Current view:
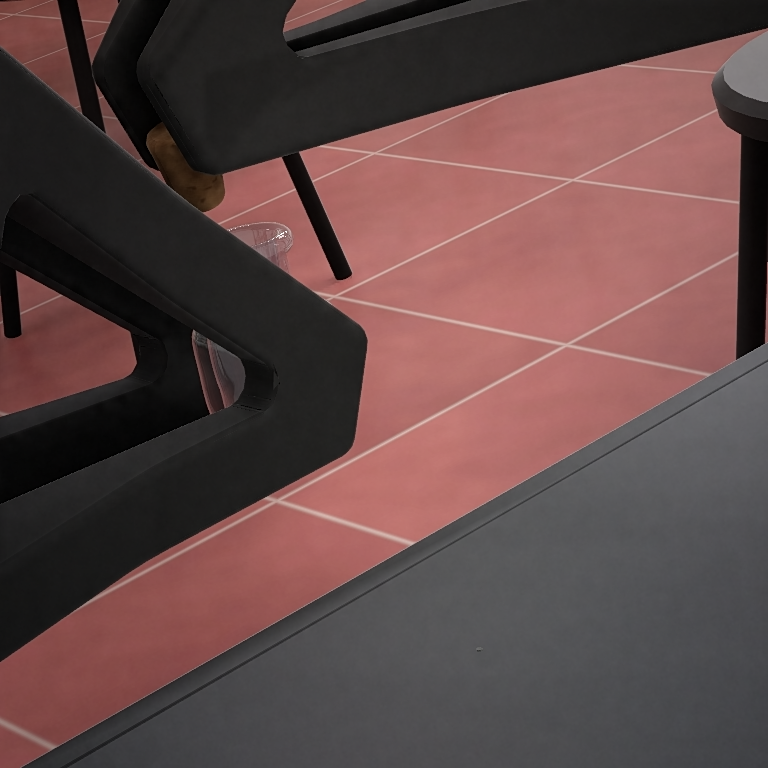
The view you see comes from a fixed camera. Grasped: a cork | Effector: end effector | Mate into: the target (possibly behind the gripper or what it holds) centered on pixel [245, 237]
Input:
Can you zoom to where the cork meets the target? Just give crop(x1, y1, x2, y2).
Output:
crop(60, 140, 300, 380)
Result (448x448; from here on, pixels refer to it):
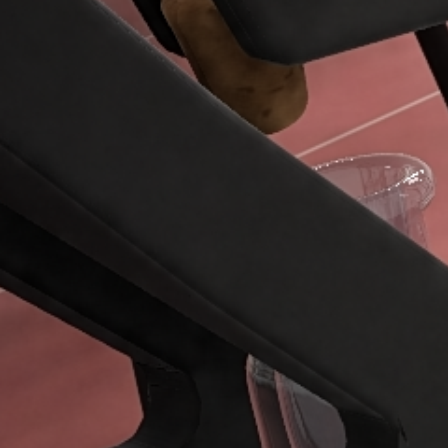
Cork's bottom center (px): [266, 121]
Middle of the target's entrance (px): [347, 181]
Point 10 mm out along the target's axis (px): [307, 24]
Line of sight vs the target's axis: 73°
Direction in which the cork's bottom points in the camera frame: [0.21, 0.83, 0.51]
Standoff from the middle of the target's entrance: 5.9 mm
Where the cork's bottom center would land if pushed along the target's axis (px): [290, 215]
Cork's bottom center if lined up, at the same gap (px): [323, 88]

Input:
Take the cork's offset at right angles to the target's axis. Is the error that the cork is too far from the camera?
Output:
No

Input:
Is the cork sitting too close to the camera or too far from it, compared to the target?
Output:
Too close

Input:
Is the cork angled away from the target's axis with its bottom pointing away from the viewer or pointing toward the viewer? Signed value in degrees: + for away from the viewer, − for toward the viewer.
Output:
10

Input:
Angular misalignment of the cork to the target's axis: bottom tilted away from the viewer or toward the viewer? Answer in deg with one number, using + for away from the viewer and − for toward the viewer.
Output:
10

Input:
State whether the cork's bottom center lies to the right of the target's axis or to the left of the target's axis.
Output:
Left

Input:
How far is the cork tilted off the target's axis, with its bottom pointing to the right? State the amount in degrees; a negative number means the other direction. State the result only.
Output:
2

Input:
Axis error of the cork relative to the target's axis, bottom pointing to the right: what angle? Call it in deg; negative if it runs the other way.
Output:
2
